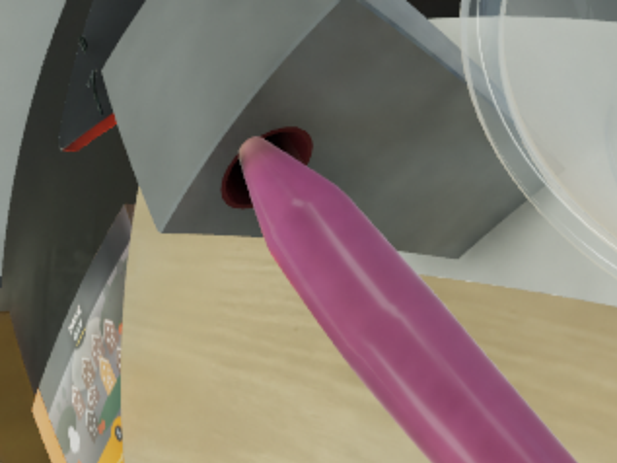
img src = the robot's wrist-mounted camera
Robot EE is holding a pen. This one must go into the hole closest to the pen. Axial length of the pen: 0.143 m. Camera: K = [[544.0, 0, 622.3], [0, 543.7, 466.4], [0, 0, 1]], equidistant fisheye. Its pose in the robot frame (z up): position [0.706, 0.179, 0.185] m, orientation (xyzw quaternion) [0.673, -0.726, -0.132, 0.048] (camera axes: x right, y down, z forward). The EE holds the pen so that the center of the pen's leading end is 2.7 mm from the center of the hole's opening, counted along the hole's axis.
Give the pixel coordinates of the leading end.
[248, 144]
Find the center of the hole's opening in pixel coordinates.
[267, 169]
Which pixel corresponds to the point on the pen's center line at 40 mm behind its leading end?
[466, 420]
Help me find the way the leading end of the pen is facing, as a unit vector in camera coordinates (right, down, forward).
[-0.62, -0.75, -0.24]
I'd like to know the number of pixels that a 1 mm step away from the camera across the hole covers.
4.6
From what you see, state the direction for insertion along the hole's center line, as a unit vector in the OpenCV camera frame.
[-0.58, -0.80, -0.15]
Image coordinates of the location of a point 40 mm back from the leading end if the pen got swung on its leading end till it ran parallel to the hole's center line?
[438, 441]
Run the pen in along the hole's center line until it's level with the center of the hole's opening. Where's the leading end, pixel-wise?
[240, 130]
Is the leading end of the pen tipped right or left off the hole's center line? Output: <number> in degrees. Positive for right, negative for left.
-5
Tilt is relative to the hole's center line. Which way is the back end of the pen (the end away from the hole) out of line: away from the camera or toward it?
Away from the camera
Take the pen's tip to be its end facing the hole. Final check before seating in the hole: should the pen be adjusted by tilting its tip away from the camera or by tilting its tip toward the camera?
It should be adjusted by tilting its tip 4° away from the camera.
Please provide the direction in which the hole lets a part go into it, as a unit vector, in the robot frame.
[0.86, 0.51, 0.00]
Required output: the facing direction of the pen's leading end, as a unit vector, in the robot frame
[0.83, 0.54, 0.10]
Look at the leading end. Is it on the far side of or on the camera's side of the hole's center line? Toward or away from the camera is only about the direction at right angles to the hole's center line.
camera's side
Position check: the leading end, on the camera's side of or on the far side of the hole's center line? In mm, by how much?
camera's side, 9 mm
